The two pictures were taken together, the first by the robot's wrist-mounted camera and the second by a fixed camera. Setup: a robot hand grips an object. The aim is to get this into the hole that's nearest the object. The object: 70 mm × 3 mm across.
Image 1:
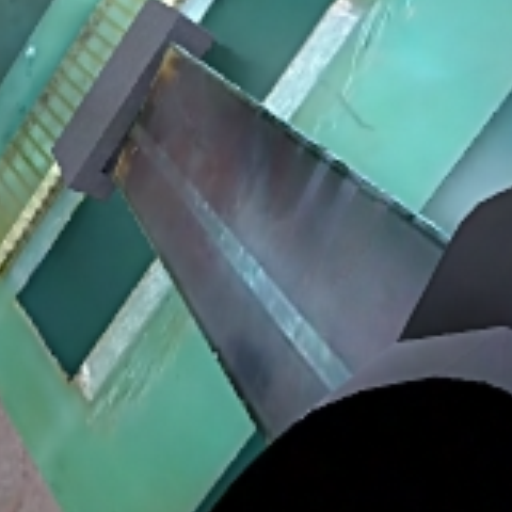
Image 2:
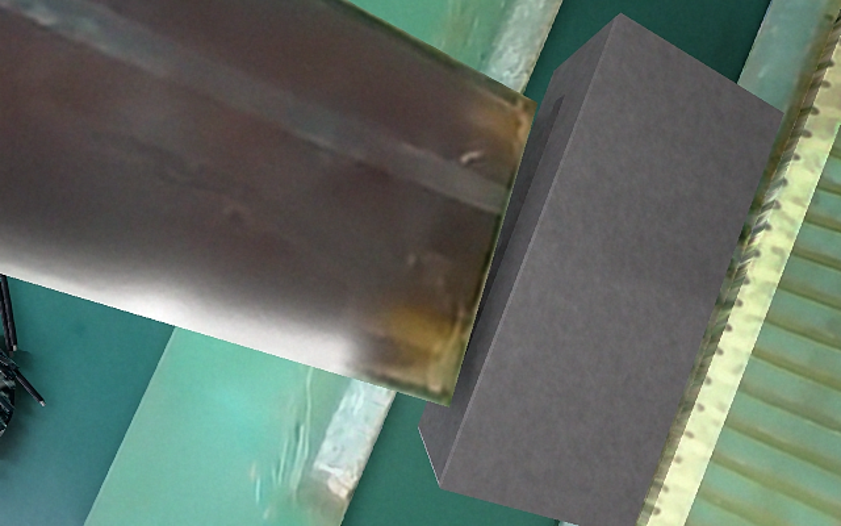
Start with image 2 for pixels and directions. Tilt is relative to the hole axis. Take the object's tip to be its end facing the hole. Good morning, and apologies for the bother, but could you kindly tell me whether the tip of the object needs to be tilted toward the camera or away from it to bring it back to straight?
Toward

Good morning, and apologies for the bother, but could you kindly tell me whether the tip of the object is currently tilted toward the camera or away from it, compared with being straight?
Away

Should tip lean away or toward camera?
toward

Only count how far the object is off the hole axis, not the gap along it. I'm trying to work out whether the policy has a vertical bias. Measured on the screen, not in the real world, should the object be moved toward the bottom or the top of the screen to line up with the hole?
Top

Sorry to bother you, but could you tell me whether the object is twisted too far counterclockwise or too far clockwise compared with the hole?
Counterclockwise

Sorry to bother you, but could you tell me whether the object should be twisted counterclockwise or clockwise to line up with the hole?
Clockwise

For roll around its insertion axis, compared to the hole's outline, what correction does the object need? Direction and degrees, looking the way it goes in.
Clockwise 10°

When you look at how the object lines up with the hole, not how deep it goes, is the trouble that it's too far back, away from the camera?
No
